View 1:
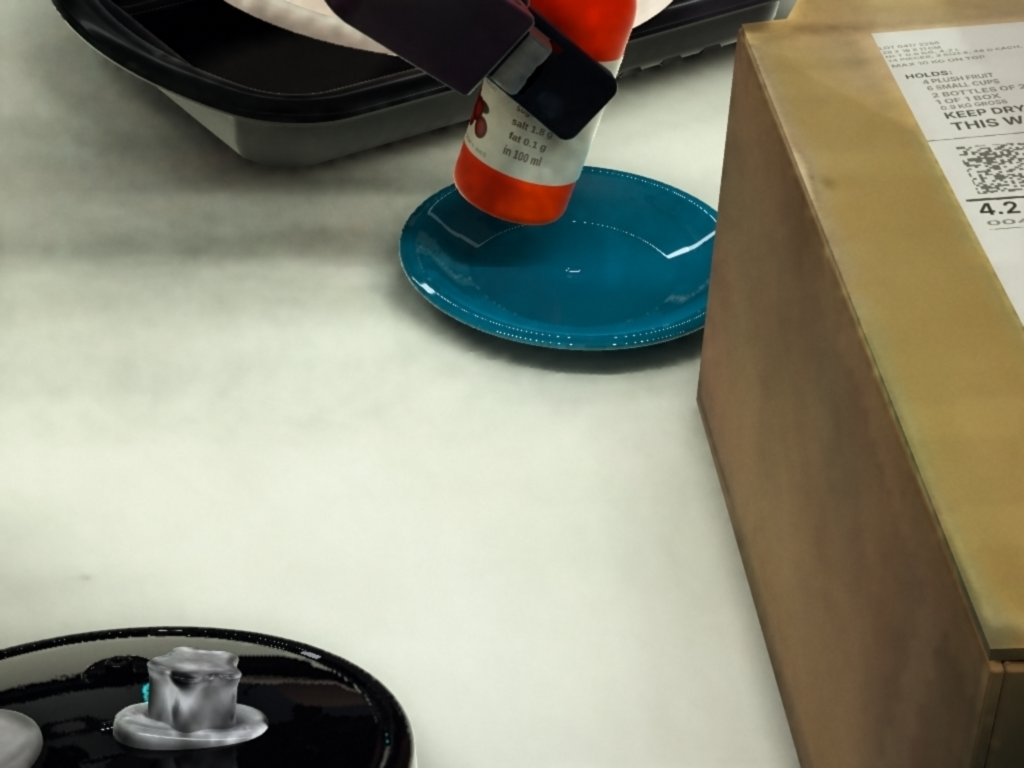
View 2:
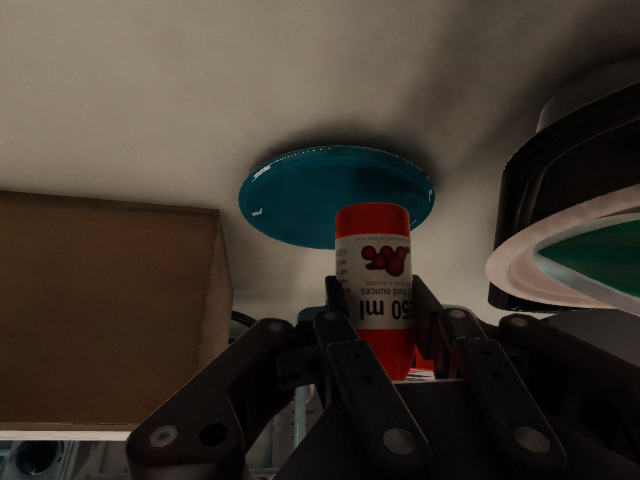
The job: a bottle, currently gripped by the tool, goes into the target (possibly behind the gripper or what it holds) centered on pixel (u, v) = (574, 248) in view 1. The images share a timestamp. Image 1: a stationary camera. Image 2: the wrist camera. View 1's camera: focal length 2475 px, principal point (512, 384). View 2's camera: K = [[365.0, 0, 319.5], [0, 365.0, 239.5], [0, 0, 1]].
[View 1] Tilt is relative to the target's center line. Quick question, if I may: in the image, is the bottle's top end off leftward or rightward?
It is off 14° rightward.

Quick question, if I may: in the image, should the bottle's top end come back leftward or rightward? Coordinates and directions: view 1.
It should come back 14° leftward.

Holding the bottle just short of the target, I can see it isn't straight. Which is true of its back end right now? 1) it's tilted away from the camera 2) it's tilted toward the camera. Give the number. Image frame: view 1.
1

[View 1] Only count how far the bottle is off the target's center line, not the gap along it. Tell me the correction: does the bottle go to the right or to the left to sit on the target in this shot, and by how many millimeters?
To the right, 20 millimeters

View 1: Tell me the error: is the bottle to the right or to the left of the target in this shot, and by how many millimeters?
To the left, 20 millimeters

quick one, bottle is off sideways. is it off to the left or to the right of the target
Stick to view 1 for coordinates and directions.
to the left

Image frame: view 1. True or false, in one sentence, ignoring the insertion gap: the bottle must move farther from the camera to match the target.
False, it must not move farther from the camera.

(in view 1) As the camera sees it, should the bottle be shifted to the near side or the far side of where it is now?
the near side

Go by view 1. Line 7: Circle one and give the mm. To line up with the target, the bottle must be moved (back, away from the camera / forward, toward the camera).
Forward, toward the camera, 11 mm
